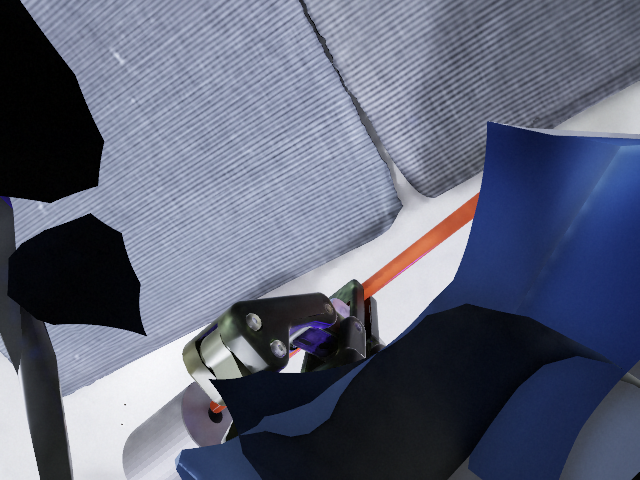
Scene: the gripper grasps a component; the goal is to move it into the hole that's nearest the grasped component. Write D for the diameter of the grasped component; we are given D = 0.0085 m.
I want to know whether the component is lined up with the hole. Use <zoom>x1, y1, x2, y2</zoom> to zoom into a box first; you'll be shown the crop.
<zoom>150, 360, 250, 460</zoom>
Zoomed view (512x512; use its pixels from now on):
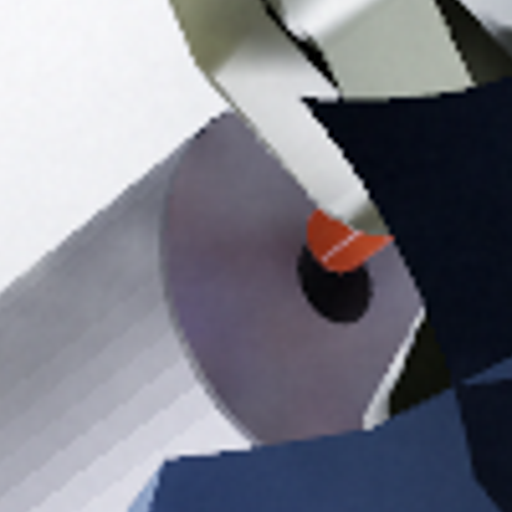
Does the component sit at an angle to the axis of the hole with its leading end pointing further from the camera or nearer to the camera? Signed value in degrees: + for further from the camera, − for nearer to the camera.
-0.2
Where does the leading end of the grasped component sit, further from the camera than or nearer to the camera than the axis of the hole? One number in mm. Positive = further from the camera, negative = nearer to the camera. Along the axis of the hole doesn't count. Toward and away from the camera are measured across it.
2
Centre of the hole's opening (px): [335, 278]
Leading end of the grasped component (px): [333, 239]
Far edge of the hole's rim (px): [361, 258]
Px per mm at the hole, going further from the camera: 6.2
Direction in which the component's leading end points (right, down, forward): [-0.73, 0.62, 0.29]
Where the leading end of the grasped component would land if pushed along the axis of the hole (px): [326, 245]
